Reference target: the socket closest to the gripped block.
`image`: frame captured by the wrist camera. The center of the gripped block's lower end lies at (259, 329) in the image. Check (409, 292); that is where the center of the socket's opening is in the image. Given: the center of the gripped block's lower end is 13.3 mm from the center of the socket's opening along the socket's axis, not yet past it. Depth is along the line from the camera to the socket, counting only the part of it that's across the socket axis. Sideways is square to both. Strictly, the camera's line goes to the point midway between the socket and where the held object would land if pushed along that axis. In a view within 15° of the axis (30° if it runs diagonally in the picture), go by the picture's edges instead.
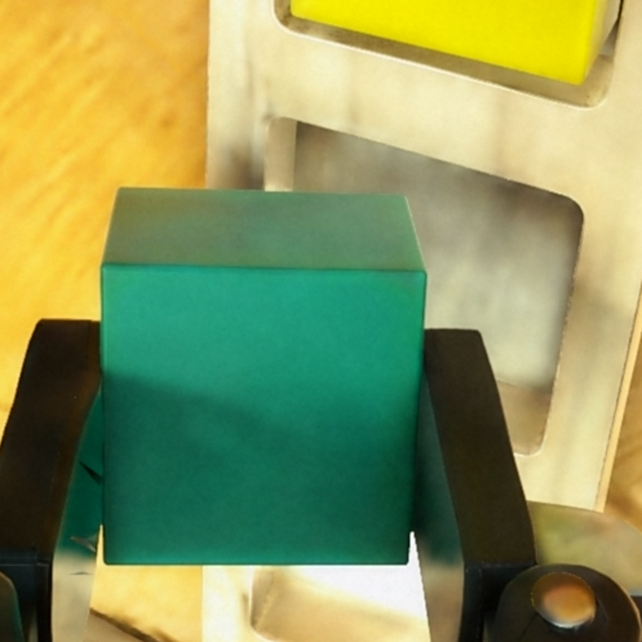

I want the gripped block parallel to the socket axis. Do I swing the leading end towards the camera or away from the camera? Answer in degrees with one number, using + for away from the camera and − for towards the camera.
-25
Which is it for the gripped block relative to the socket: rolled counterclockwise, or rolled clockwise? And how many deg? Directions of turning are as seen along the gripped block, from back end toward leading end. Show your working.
Across its leading end, its midline runs from (116, 326) to (399, 331)
Matched to the socket, that would run from (117, 318) to (398, 340)
So it's rolled about 4° counterclockwise
So: Counterclockwise, 4°
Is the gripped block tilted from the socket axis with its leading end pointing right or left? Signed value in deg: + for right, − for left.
-15
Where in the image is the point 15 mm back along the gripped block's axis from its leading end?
(261, 386)
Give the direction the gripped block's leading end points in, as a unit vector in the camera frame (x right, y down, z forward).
[-0.11, -0.36, 0.93]
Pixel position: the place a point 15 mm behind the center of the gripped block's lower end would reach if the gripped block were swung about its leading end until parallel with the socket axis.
(202, 411)
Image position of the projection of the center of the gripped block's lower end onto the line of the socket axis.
(369, 360)
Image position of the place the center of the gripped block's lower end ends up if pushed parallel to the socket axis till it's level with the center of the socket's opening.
(305, 264)
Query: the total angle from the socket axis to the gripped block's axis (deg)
29°
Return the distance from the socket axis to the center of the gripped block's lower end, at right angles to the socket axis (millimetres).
13.3 mm
